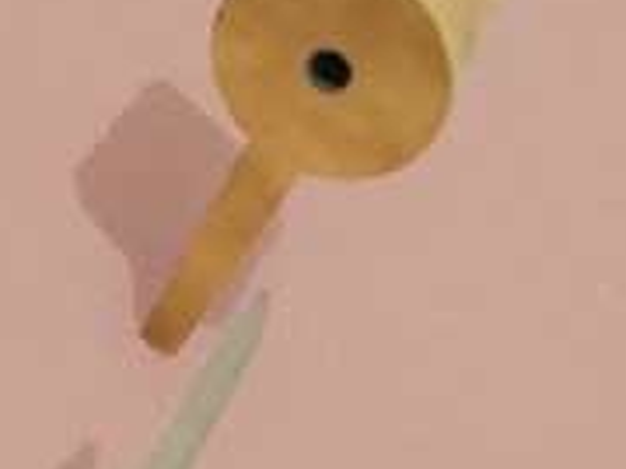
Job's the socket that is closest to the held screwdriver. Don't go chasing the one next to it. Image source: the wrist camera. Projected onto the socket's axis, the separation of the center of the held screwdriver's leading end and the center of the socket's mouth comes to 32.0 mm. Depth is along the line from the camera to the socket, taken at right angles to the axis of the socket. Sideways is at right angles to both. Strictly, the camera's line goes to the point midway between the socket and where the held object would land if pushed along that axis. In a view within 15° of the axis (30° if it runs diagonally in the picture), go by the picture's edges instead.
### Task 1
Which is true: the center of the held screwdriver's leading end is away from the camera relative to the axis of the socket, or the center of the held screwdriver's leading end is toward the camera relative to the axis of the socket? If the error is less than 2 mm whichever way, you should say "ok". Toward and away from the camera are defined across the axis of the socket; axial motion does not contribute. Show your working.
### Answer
Leading end at [264, 295], socket at [329, 70]
Gap along the axis ≈ 32.0 mm
Pushed straight in, it lands at [345, 153]
Its miss has a component of 61.6 px away from the camera
Scale that way ≈ 7.42 px/mm
Offset = 61.6 / 7.42 = 8.3 mm
So: Away
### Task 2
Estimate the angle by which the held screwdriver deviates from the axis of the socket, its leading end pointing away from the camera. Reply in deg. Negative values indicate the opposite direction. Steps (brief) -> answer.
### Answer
If it were straight, the held screwdriver would be seen about 37° from end-on
It's seen about 36° from end-on
Its tail end leans 37 - 36 = 1° toward the camera, so its leading end points away from the camera
So: 1
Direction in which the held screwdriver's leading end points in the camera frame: [0.29, -0.55, 0.78]
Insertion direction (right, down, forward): [0.30, -0.56, 0.77]
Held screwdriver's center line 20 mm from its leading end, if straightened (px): [201, 405]
